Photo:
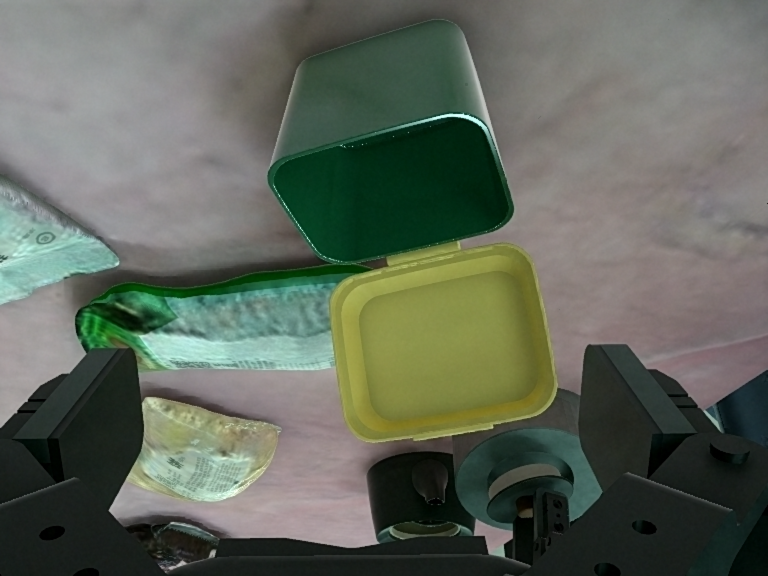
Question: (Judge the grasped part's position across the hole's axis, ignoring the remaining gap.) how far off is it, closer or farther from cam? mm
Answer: closer, 17.1 mm
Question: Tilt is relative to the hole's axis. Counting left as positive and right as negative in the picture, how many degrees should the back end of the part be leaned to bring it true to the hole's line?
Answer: 10°
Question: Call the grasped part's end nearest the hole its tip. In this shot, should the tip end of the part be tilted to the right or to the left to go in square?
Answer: It should be tilted to the right.
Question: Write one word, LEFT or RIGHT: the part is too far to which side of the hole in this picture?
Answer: LEFT
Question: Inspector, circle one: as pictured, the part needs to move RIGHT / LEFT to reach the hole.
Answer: Right
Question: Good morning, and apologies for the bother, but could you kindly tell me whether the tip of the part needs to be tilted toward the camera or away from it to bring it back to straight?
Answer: Away
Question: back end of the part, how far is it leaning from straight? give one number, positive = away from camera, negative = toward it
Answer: +16°
